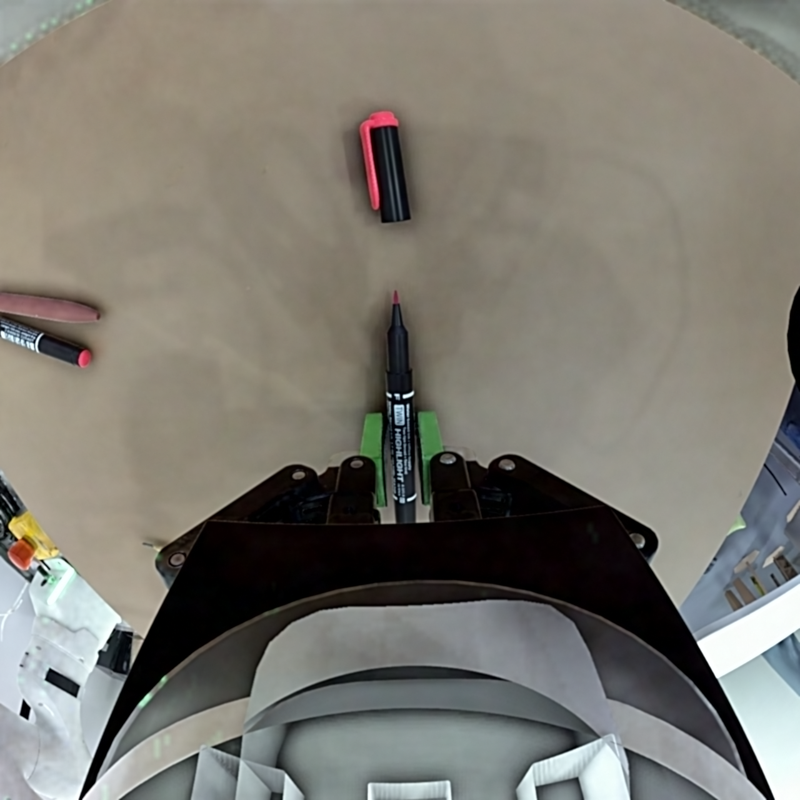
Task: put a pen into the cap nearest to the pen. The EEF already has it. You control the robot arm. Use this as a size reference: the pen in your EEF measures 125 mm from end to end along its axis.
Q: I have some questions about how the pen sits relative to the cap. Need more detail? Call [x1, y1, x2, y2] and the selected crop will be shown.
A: [320, 210, 530, 420]
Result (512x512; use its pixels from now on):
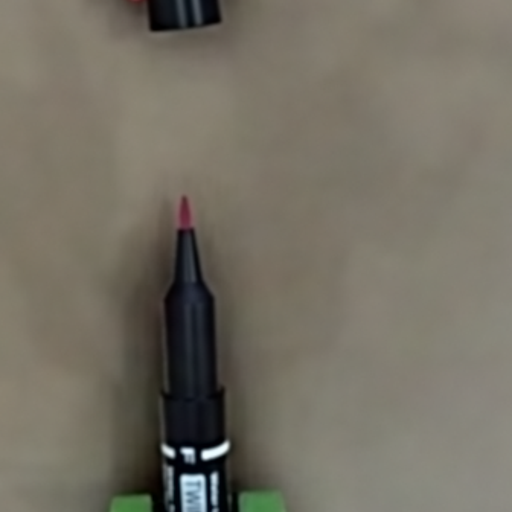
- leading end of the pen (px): (184, 195)
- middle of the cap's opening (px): (186, 27)
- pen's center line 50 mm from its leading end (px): (197, 493)
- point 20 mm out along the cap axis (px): (203, 157)
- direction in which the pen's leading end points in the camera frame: [-0.04, -0.92, -0.38]
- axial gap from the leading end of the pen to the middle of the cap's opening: 26 mm
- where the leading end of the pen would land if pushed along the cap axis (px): (160, 29)
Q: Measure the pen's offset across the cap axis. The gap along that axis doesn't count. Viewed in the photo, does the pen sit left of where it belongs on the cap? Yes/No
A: Yes
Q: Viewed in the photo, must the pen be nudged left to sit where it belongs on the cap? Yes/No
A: No
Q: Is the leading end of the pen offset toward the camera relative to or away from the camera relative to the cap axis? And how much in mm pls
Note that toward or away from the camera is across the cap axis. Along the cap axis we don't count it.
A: Hard to tell from this view: somewhere between 1 mm toward and 14 mm away. A closer look or another angle would help.
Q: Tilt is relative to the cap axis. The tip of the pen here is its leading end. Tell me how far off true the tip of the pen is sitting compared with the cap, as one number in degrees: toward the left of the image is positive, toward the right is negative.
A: -5°
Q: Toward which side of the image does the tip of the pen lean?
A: Right
